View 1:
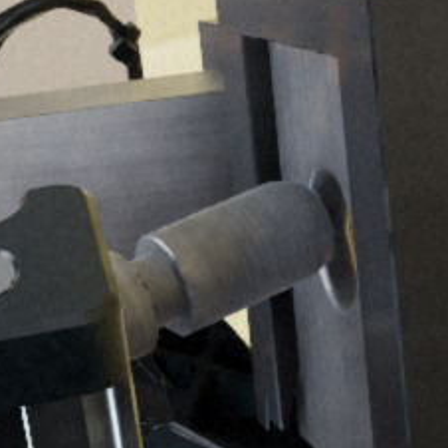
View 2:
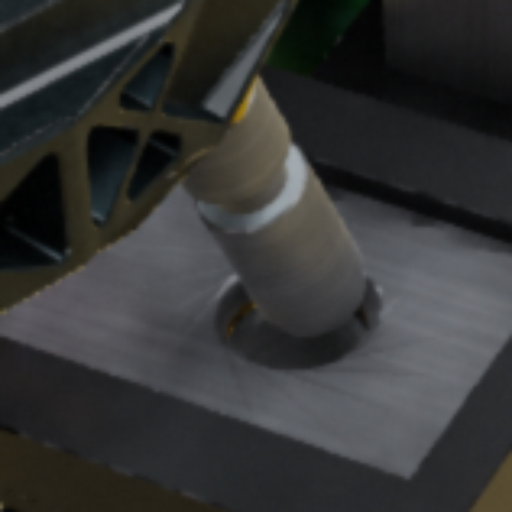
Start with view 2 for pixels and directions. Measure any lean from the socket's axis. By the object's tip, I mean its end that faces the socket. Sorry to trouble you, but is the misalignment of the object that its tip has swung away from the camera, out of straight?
Yes
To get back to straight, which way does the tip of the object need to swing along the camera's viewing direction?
Toward the camera
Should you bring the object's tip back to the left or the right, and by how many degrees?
The left, 17°
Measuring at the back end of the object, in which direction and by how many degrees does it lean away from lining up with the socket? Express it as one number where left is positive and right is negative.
+17°
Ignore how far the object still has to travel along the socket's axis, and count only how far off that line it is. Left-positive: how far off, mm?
-2.4 mm
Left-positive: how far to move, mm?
2.4 mm
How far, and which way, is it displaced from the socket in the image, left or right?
2.4 mm right
